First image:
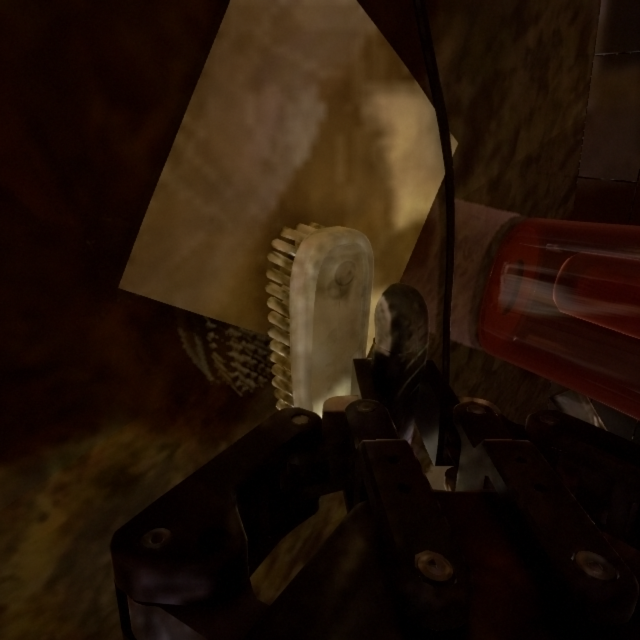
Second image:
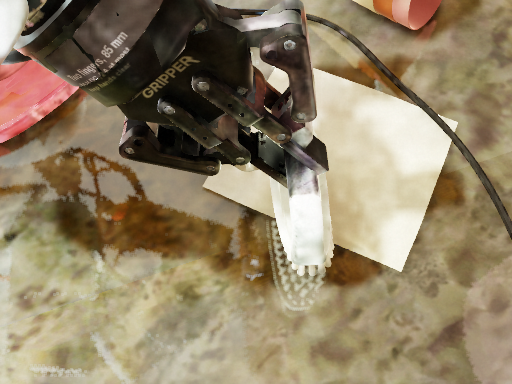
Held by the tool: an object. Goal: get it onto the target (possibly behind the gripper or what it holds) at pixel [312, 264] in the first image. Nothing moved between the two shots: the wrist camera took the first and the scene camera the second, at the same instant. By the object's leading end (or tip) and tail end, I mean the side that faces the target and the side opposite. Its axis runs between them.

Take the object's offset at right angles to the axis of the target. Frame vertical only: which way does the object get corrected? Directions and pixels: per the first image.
Toward the top
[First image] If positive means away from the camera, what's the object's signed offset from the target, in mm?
-4 mm
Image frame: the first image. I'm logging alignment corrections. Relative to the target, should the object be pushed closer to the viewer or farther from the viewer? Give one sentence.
It should be pushed farther from the viewer.
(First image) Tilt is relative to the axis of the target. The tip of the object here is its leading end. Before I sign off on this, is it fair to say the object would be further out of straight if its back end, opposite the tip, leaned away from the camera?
No
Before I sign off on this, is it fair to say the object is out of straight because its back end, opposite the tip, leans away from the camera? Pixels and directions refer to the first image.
No
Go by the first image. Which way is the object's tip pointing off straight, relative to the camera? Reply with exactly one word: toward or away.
away
